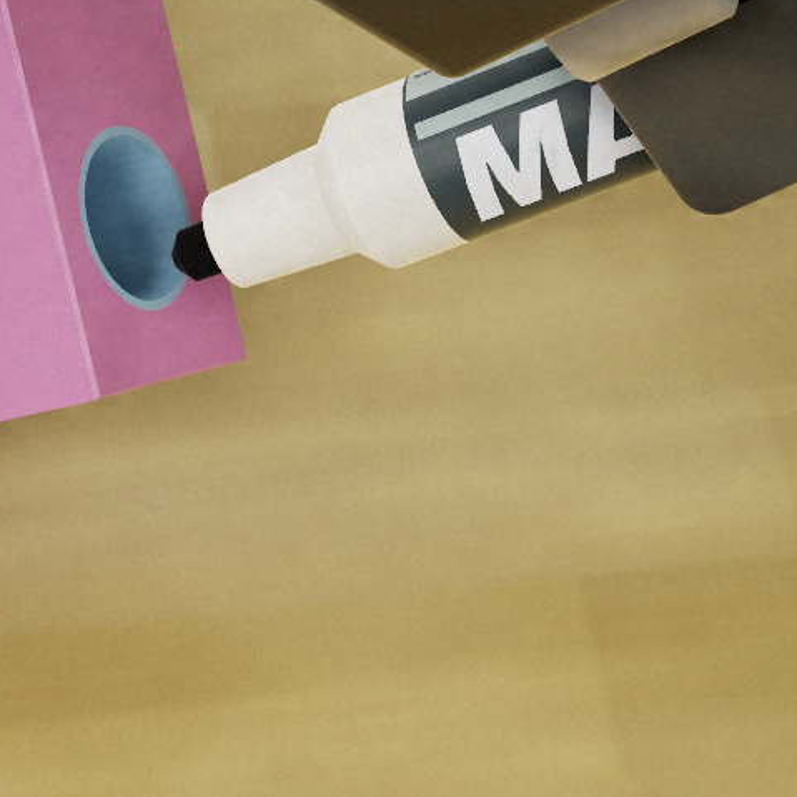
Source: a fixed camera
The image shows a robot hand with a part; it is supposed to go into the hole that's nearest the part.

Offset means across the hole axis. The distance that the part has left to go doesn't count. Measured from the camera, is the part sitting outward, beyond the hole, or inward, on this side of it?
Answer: Inward
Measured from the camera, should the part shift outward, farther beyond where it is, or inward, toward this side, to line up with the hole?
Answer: Outward
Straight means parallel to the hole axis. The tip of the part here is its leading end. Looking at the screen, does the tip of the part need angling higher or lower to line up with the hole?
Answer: Higher
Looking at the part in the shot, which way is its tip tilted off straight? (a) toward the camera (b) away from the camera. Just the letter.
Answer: a
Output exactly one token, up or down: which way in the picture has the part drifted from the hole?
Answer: down
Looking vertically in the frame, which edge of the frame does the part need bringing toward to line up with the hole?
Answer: The top edge
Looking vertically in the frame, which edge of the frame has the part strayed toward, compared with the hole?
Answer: The bottom edge
